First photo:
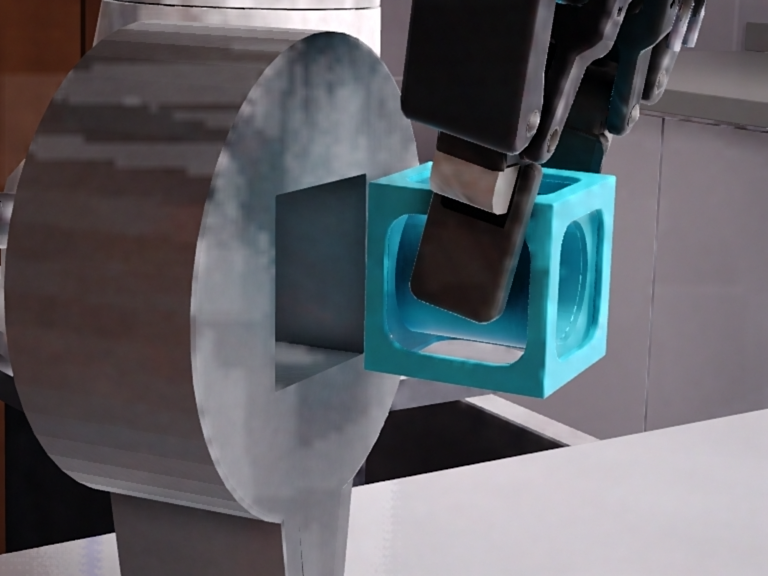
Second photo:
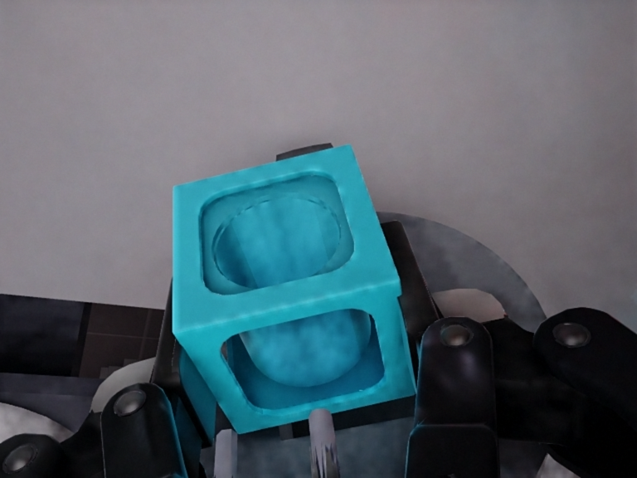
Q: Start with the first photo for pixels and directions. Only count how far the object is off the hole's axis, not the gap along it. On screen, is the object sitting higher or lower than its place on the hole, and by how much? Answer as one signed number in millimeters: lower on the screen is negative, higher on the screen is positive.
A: +6.8 mm

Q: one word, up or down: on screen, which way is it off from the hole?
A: up

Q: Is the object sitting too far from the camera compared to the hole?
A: Yes

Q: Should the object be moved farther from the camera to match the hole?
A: No

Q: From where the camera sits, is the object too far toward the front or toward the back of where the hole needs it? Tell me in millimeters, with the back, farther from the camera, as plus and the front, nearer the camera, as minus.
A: +7.6 mm

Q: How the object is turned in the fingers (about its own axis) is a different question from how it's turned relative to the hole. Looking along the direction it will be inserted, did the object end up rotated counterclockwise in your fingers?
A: Yes

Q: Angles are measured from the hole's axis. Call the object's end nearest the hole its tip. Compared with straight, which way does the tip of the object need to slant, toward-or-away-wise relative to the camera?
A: Away from the camera

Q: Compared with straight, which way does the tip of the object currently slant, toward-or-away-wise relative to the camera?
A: Toward the camera
